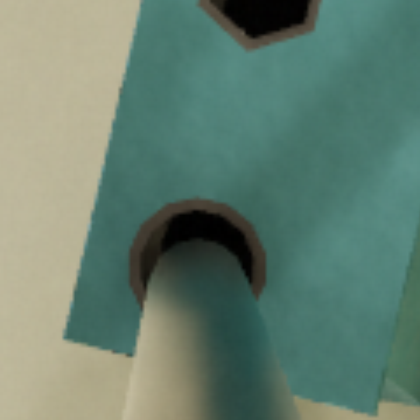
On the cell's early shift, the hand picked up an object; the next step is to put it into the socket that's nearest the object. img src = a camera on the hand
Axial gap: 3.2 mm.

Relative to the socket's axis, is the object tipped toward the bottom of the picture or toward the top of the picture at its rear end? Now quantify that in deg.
0°
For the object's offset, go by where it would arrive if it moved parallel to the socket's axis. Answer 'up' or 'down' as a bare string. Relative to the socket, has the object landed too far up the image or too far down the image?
down
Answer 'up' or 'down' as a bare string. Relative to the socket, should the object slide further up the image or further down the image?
up
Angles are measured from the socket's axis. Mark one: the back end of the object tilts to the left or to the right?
right
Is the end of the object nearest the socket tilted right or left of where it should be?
left
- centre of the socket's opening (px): (197, 267)
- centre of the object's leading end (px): (198, 288)
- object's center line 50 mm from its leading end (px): (202, 332)
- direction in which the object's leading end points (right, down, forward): [0.02, -0.03, 1.00]
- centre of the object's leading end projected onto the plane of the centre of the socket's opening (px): (200, 285)
